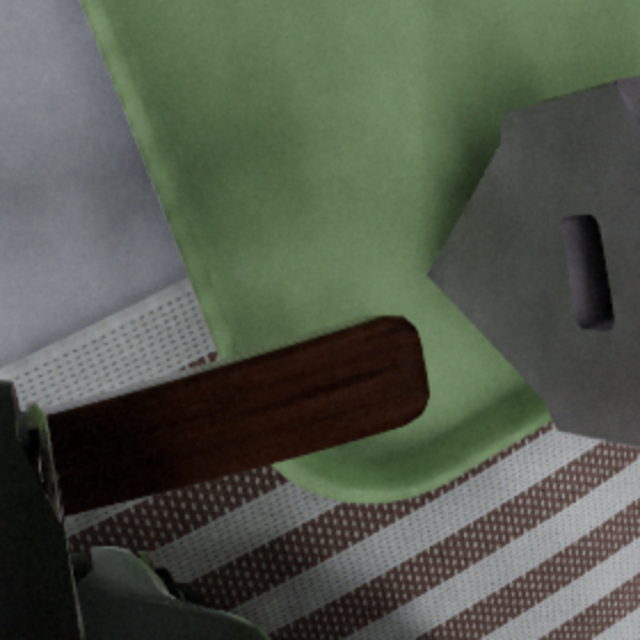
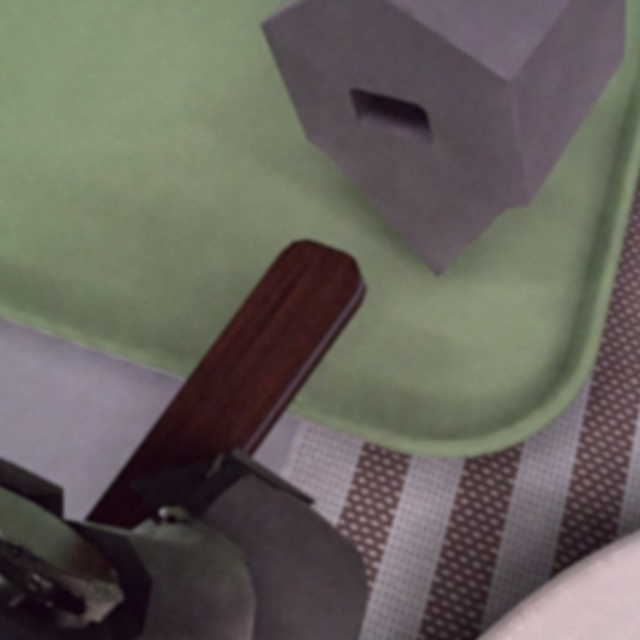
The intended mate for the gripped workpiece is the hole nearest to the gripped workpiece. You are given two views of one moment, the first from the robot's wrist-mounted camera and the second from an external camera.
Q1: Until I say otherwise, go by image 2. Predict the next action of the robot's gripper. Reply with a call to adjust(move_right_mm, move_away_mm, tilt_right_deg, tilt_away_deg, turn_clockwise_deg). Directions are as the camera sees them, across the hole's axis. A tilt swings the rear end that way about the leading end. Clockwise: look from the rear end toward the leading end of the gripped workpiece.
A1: adjust(-7.6, 0.0, -1, 1, 0)
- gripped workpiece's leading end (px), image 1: [414, 360]
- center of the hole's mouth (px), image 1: [587, 273]
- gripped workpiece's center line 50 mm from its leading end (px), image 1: [81, 454]
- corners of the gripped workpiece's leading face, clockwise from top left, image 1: [393, 314], [419, 316], [436, 408], [409, 402]
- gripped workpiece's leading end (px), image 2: [335, 257]
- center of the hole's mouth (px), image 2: [390, 116]
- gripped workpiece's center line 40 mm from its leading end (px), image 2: [198, 449]
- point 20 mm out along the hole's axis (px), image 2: [331, 191]
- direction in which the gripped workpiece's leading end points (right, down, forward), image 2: [0.54, -0.76, 0.37]
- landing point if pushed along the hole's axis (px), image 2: [422, 141]
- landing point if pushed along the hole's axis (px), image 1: [576, 312]
